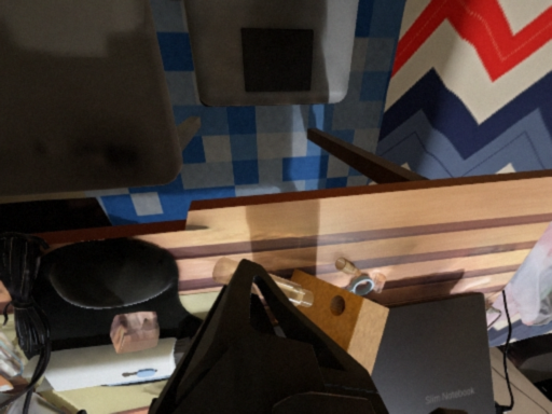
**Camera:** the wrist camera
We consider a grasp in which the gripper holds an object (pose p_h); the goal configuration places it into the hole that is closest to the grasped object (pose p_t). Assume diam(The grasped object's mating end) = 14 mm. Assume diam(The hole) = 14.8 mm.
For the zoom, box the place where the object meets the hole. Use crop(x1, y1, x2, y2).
crop(270, 230, 380, 340)
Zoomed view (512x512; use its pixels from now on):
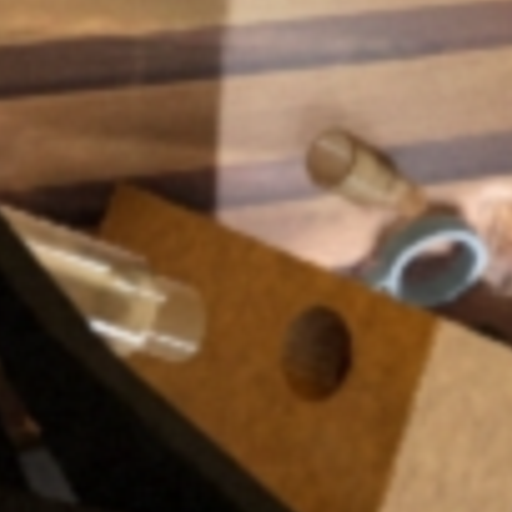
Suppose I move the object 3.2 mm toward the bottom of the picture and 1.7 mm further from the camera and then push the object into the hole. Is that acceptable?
Not yet. That move goes the wrong way. Move the object 3.2 mm toward the top of the picture and 1.7 mm further from the camera. Then slide it straight in.
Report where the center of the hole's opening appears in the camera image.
(315, 352)
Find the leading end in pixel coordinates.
(180, 323)
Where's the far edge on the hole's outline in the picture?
(283, 340)
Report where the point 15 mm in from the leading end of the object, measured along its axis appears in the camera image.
(103, 296)
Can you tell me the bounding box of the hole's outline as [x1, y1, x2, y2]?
[281, 305, 352, 402]
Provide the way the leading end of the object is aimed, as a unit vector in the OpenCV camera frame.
[0.79, 0.43, 0.43]
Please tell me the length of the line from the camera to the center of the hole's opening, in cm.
18.9 cm
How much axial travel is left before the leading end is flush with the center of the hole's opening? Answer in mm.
29.8 mm
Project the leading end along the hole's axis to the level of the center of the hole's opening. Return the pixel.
(318, 376)
